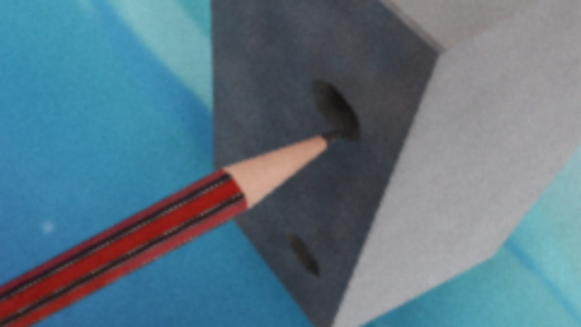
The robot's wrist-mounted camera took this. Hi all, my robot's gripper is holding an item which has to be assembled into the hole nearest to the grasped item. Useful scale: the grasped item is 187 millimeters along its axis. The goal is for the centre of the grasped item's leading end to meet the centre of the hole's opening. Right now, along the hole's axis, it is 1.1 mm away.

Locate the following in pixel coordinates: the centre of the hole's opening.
(335, 110)
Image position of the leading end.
(347, 128)
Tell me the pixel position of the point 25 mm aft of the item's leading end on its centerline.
(197, 208)
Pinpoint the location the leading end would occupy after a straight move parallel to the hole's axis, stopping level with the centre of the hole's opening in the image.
(354, 125)
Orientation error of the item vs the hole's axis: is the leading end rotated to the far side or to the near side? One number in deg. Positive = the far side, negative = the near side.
1
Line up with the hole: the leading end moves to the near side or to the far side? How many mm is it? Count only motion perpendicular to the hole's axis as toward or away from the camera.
2.5 mm to the far side
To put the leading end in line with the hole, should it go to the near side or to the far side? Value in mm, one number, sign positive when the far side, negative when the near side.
2.5
